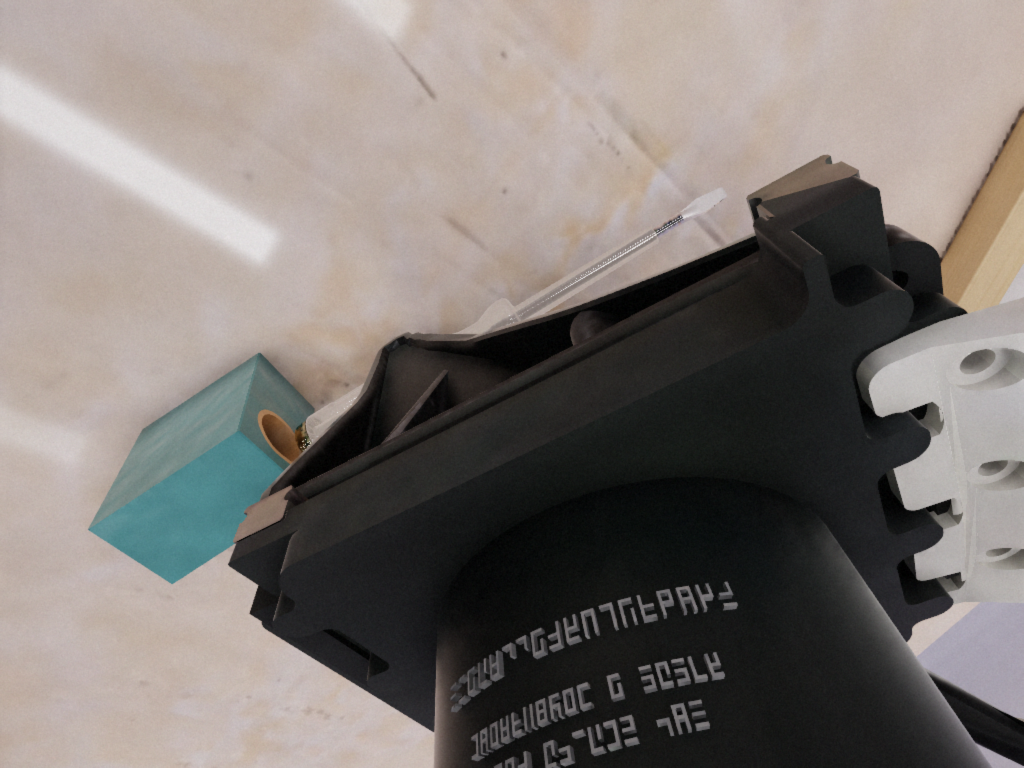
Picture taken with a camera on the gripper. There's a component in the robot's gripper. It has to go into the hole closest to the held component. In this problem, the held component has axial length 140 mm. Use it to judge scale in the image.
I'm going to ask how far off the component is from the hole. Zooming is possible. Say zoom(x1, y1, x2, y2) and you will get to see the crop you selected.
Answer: zoom(230, 370, 370, 510)
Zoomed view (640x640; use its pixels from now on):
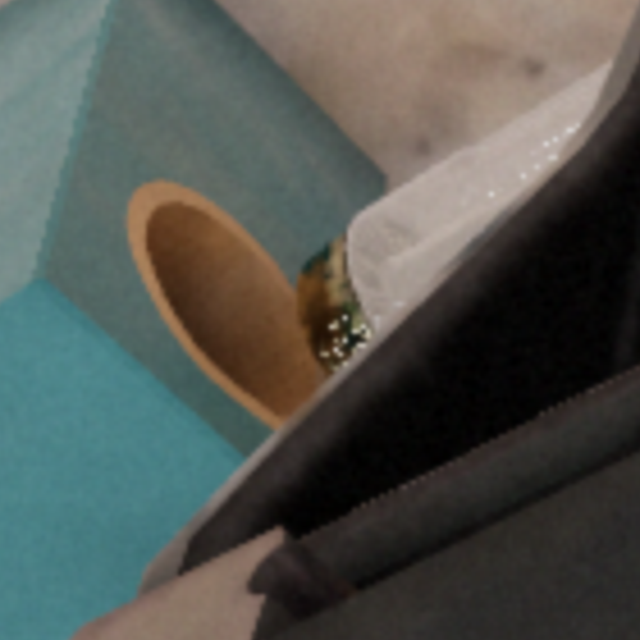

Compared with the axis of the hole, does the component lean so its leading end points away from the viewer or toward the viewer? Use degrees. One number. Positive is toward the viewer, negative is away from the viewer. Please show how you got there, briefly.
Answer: If it were straight, the component would be seen about 68° from end-on
It's seen about 62° from end-on
Its rear end leans 68 - 62 = 6° toward the viewer, so its leading end points away from the viewer
=> -6

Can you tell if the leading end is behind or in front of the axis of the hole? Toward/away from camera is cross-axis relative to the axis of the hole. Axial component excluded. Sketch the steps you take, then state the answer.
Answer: Leading end at (348, 348), hole at (236, 310)
Gap along the axis ≈ 2.4 mm
Pushed straight in, it lands at (317, 368)
Its miss has a component of 32.0 px away from the viewer
Scale that way ≈ 6.38 px/mm
Offset = 32.0 / 6.38 = 5.0 mm
=> behind

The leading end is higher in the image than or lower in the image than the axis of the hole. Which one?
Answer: lower
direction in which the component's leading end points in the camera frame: [-0.85, 0.50, 0.13]
